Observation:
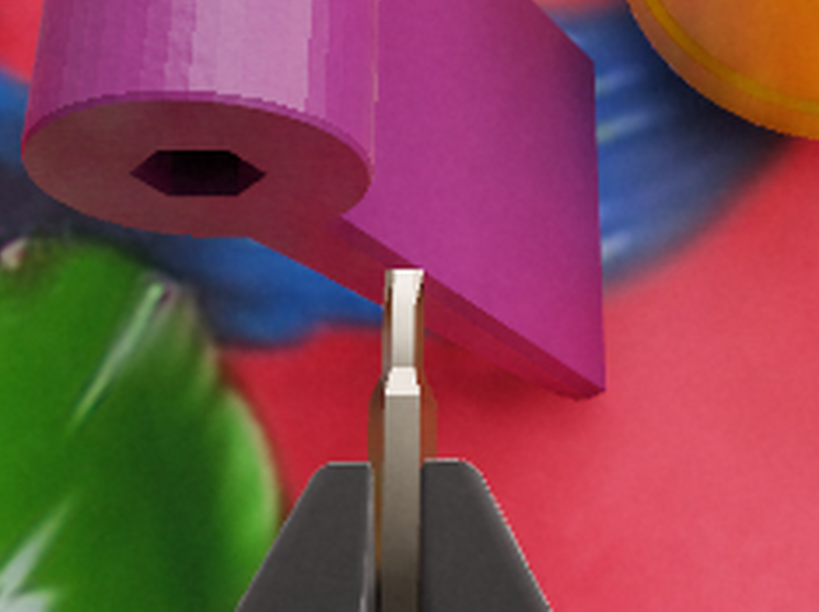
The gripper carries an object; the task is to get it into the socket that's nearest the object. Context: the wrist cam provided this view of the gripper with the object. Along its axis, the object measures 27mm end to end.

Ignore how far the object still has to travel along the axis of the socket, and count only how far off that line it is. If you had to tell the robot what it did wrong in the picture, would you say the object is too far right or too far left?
I'd say it's too far right.
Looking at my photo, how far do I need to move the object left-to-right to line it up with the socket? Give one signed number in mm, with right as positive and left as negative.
-15.2 mm
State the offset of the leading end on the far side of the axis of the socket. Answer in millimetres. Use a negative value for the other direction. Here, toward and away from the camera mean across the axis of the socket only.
-9.8
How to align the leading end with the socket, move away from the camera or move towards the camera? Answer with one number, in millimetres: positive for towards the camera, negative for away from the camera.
-9.8
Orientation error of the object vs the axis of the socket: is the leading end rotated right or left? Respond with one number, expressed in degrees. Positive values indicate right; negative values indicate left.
-1
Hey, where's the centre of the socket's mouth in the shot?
(197, 174)
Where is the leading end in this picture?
(404, 270)
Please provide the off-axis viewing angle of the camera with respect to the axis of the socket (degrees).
67°
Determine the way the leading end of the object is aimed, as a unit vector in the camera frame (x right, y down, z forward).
[0.01, -0.87, 0.49]
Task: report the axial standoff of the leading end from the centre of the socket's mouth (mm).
10.4 mm
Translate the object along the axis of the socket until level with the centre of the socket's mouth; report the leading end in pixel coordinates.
(407, 131)
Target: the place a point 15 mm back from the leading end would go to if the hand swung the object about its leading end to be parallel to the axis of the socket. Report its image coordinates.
(398, 494)
